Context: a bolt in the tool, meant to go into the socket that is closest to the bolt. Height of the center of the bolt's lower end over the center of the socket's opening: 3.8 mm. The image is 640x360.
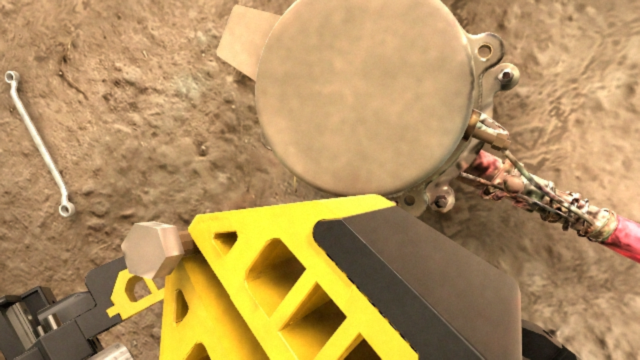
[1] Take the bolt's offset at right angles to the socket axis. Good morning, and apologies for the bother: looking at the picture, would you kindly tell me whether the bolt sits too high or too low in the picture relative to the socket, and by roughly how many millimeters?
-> Too low, by 3 mm

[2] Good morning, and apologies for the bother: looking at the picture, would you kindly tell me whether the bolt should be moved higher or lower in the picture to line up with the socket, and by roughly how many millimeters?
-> Higher, by 3 mm

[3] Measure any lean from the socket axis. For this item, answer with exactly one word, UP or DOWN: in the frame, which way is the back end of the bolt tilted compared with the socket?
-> UP

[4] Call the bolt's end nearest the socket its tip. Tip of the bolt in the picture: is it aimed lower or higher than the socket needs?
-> lower

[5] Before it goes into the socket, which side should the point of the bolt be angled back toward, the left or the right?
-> It should be angled back toward the left.

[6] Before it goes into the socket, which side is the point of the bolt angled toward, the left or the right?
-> It's angled toward the right.
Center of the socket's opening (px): (409, 200)
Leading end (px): (395, 205)
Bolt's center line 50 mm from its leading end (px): (367, 210)
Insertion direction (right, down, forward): [0.27, -0.10, 0.96]
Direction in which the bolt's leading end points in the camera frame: [0.40, 0.01, 0.92]
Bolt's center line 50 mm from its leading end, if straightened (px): (382, 222)
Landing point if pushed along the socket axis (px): (396, 204)
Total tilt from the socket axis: 10°
